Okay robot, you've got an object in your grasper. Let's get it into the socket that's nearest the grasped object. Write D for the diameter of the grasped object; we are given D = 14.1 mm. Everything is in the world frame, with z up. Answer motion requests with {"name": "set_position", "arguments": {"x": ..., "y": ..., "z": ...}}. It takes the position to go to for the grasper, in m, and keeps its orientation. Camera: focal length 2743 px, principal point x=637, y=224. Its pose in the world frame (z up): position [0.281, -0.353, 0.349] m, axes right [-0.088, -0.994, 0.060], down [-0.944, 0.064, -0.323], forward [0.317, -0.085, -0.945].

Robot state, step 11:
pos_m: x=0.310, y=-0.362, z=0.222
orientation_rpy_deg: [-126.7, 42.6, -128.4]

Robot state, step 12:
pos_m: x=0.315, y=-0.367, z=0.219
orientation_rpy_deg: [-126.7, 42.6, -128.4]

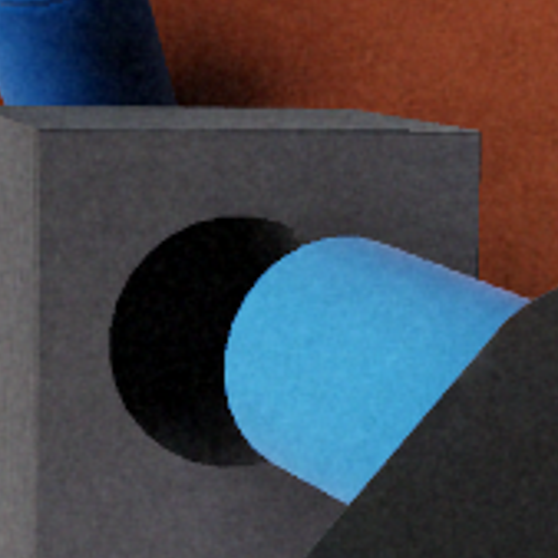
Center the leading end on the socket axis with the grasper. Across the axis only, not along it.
{"name": "set_position", "arguments": {"x": 0.314, "y": -0.365, "z": 0.219}}
